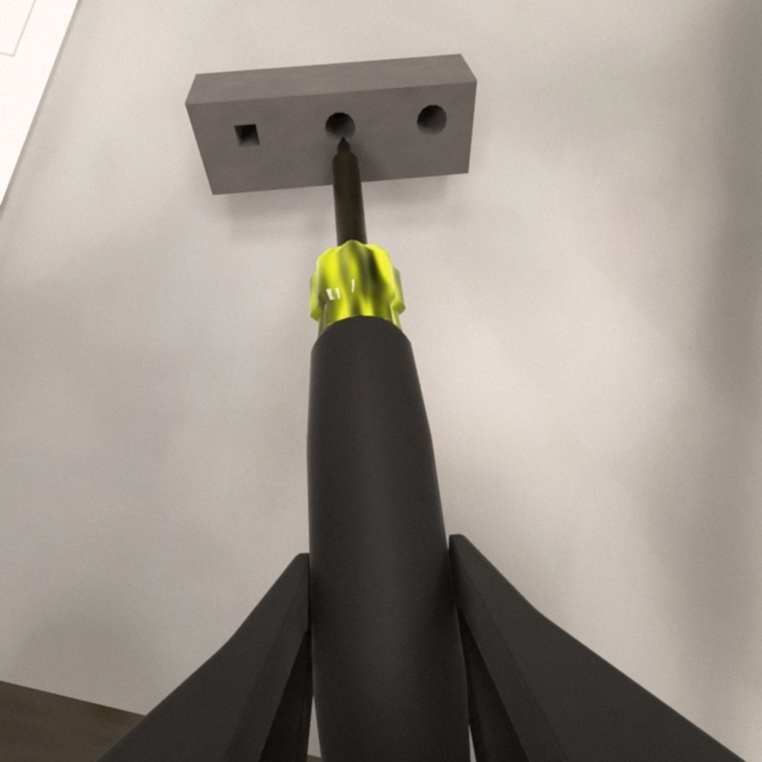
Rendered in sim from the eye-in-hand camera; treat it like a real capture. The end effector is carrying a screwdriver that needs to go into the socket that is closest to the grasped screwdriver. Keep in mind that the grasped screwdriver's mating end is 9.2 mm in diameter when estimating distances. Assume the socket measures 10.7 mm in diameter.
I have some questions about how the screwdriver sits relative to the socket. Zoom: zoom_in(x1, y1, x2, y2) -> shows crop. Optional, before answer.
zoom_in(270, 70, 390, 190)
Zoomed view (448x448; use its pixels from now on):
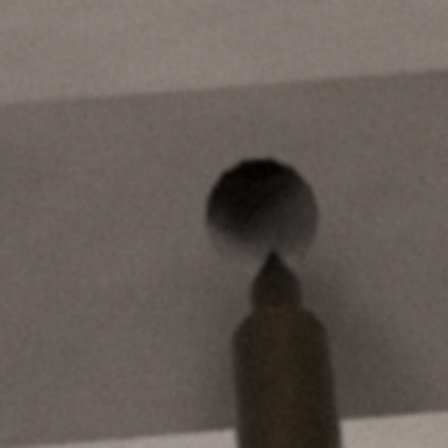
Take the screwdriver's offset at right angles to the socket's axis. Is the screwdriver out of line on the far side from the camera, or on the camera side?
On the far side from the camera, 2.2 mm.
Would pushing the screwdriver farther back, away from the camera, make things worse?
Yes
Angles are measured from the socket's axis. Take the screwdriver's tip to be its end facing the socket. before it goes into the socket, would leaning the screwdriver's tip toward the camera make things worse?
yes
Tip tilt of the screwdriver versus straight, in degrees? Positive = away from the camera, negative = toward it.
-10°
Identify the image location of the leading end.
(272, 248)
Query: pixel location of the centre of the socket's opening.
(262, 218)
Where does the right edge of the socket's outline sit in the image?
(319, 212)
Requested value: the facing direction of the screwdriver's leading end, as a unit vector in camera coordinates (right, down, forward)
[-0.09, -0.85, 0.52]
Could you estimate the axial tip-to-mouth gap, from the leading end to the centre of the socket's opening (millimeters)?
1.3
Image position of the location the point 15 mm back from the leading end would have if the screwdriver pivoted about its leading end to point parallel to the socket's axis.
(281, 321)
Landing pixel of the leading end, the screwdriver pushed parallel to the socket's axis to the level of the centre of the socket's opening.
(271, 242)
